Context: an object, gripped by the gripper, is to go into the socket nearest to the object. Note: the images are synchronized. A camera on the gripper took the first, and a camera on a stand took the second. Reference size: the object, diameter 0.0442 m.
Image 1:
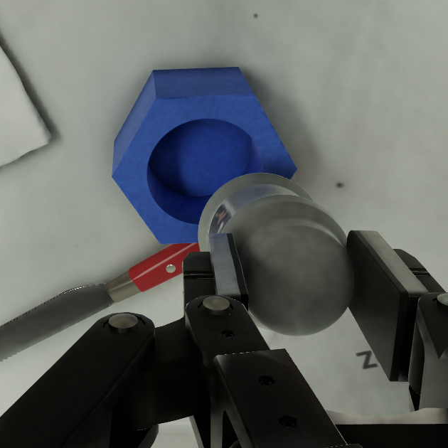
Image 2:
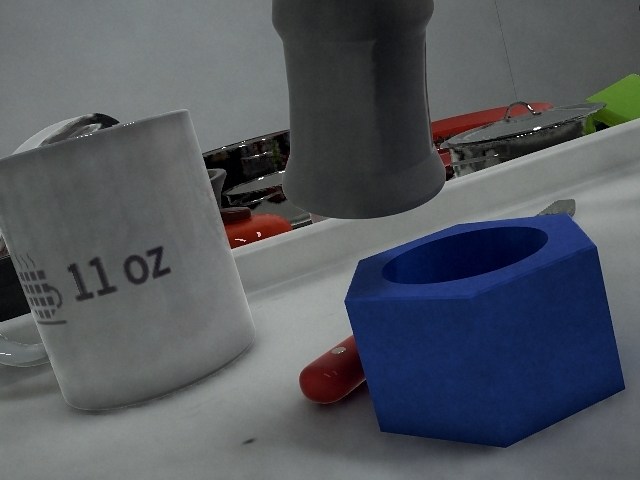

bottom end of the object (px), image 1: (259, 233)
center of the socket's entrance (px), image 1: (205, 173)
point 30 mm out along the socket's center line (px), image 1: (214, 210)
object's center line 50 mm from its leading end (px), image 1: (285, 265)
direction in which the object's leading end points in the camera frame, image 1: [0.02, -0.08, 1.00]
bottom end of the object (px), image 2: (363, 182)
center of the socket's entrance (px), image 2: (462, 253)
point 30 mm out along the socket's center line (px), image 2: (436, 145)
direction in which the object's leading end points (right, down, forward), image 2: [0.09, 0.86, 0.49]
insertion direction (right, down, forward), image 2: [0.27, 0.94, 0.20]
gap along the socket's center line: 25 mm
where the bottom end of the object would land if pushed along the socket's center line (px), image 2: (386, 267)
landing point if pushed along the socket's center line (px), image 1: (247, 201)
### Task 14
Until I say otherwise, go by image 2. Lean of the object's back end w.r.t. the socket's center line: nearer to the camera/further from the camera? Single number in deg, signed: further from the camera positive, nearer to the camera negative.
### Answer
-17
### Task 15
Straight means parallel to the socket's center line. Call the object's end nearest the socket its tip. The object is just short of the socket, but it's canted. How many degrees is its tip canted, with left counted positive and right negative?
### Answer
+11°
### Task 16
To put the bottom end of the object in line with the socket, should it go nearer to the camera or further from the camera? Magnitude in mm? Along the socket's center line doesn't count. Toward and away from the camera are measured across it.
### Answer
nearer, 4 mm
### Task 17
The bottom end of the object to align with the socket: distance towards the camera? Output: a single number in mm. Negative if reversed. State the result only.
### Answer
+4
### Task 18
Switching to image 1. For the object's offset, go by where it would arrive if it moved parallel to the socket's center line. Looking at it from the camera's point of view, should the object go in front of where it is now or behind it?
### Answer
front
